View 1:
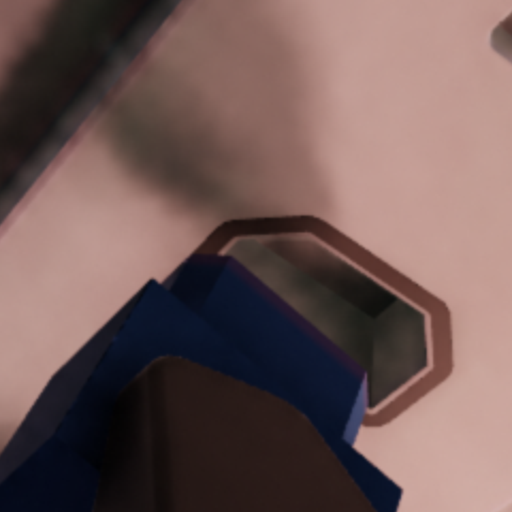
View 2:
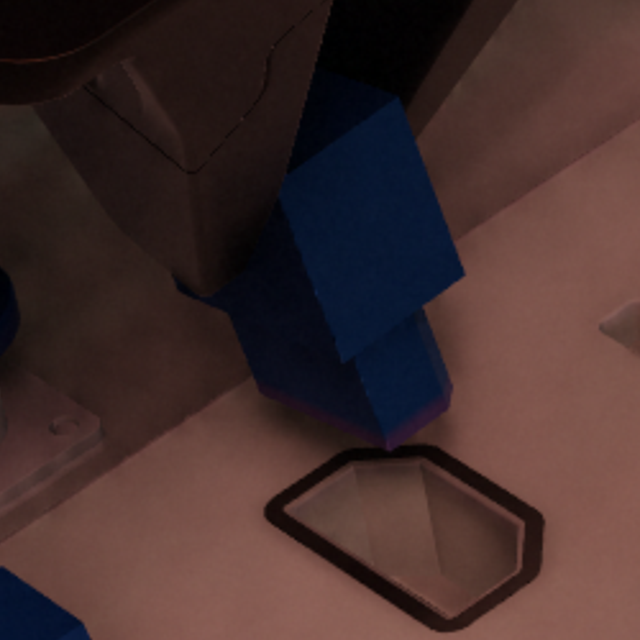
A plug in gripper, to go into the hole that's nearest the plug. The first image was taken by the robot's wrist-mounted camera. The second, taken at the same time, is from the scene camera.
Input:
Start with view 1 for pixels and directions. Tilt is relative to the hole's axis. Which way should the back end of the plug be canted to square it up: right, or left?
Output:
It should be canted right.
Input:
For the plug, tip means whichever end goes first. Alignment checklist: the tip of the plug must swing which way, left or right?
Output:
left
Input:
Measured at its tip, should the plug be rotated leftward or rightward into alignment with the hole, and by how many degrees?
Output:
Leftward, 11°
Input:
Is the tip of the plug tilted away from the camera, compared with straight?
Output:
Yes
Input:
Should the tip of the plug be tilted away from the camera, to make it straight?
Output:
No
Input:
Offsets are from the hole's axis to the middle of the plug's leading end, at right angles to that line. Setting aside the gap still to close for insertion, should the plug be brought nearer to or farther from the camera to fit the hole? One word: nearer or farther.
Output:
farther
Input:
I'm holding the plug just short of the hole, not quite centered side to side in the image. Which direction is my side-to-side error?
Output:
Leftward.
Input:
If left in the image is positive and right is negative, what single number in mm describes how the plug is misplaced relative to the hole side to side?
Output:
+4.1 mm
